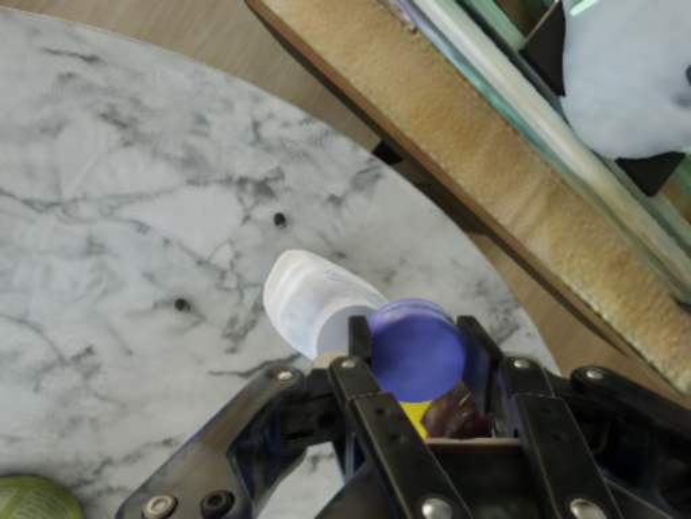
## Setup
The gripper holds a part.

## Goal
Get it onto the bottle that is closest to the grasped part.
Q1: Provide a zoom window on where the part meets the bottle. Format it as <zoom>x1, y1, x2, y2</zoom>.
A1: <zoom>260, 200, 540, 480</zoom>
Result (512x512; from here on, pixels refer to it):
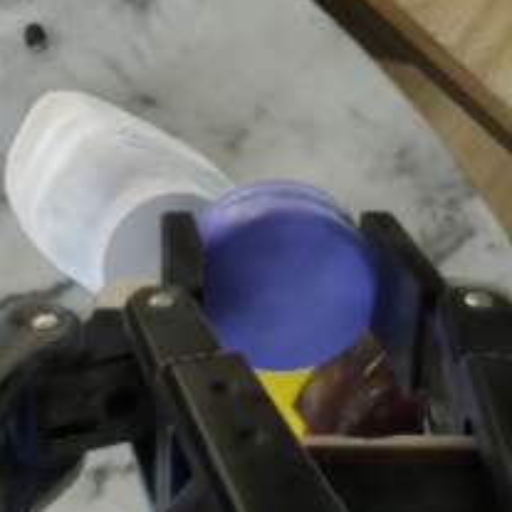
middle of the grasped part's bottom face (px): (273, 258)
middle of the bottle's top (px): (175, 265)
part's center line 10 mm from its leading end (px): (281, 285)
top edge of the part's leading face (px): (279, 178)
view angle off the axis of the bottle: 23°
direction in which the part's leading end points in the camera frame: [-0.01, -0.38, 0.93]
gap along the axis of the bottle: 14.3 mm
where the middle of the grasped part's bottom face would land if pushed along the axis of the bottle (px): (251, 239)
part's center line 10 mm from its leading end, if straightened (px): (291, 273)
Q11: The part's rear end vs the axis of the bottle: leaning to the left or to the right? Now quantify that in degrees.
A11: 11° left
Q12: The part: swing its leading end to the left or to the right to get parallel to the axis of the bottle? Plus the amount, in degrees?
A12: 11° left
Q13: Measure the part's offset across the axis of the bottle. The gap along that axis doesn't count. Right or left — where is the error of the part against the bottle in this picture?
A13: Right
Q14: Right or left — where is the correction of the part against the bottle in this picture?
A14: Left
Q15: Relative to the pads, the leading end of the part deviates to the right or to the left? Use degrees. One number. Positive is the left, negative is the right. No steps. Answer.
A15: 0
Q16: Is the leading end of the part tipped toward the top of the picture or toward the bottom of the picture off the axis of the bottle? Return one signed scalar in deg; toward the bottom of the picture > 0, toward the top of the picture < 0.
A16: -15
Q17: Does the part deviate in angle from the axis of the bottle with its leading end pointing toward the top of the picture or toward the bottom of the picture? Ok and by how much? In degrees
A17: 15° up
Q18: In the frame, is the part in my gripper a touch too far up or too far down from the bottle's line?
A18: up
